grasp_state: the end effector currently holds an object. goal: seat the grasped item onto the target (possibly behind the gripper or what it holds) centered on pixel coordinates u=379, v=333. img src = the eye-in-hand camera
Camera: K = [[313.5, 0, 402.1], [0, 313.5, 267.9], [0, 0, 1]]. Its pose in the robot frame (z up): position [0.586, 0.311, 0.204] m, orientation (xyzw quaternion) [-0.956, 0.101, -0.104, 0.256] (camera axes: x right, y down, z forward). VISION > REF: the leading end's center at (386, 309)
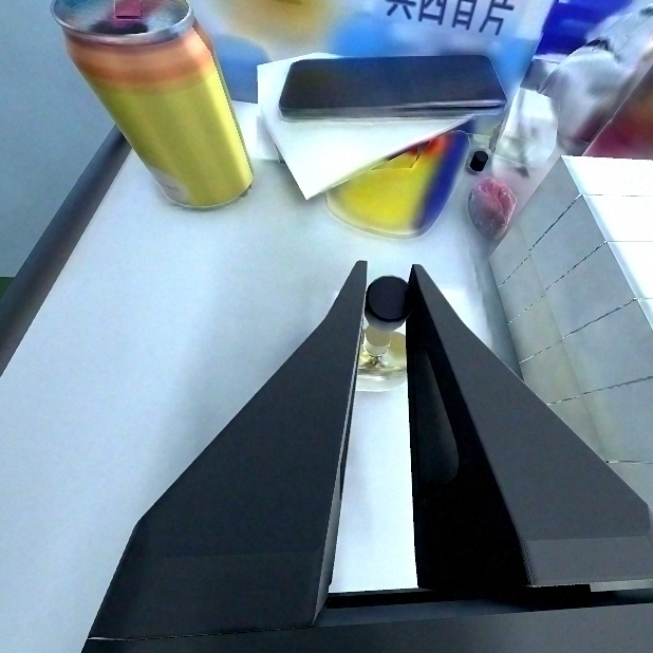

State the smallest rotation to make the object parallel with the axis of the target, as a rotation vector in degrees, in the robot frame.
[-8, 2, 0]

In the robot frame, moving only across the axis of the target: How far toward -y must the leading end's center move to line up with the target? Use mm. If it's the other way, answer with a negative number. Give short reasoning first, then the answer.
Move to the right ≈ -0.4 mm, along [0.90, -0.43, 0.00]
Move away from the viewer ≈ 1.8 mm, along [0.43, 0.90, 0.00]
y: -0.4 × -0.43 + 1.8 × 0.9 = 1.8 mm
Final answer: -1.8

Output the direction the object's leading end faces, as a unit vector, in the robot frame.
[0.04, 0.14, -0.99]

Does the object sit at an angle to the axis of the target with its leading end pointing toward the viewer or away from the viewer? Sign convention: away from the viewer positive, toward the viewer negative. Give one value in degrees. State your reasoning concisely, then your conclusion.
Leading end at (386, 309)
10 mm back along its center line: (389, 301)
If it were straight, that would be at (389, 296)
The difference has a component of 4.3 px toward the viewer
At about 2.93 px/mm, that's 4.3 / 2.93 = 1.5 mm
Its top leans asin(1.5 / 10) = 9° that way, so its leading end points away from the viewer
Final answer: 9

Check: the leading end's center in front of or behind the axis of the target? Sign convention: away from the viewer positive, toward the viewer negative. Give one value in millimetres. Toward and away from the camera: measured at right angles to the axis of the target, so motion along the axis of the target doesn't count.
-1.8

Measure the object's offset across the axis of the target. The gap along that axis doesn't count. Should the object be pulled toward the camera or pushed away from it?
pushed
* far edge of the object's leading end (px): (391, 288)
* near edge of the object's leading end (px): (380, 331)
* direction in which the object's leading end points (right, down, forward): [-0.14, 0.38, 0.91]
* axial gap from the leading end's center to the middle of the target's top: 29.3 mm
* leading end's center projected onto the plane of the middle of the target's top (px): (378, 337)
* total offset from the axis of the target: 1.9 mm
